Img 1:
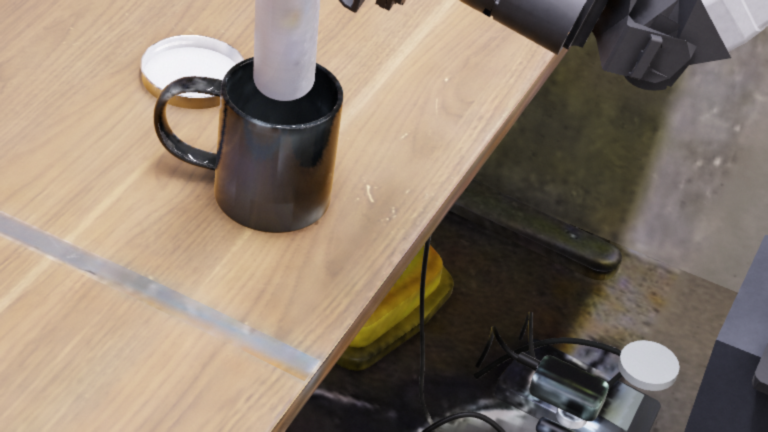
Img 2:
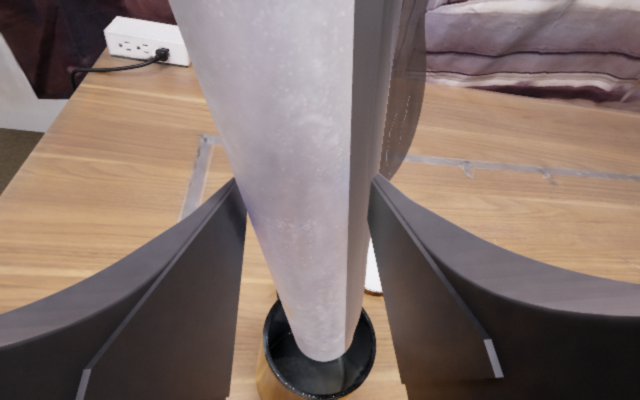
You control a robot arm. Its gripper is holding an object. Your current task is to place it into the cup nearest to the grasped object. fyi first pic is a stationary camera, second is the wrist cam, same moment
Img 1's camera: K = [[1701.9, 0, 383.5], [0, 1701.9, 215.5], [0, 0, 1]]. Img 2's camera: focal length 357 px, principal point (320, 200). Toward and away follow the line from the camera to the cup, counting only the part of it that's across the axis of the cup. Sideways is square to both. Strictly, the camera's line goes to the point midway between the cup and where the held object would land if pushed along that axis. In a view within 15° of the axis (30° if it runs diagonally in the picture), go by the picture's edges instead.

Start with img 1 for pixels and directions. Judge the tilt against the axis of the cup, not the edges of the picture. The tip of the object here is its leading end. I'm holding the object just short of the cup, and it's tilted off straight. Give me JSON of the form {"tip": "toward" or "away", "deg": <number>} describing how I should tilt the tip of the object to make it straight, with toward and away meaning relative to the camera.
{"tip": "toward", "deg": 14}
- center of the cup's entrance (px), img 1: (282, 89)
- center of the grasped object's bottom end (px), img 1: (284, 77)
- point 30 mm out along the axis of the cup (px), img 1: (285, 56)
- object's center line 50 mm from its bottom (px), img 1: (286, 33)
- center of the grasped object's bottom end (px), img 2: (323, 330)
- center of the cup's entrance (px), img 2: (321, 335)
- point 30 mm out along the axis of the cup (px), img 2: (328, 319)
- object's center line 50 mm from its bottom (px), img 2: (321, 307)
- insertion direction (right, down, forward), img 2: [-0.19, 0.65, 0.74]
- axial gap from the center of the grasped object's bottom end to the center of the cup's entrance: 10.8 mm
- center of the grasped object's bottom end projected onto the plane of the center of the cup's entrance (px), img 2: (321, 335)
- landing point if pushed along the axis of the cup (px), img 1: (282, 89)
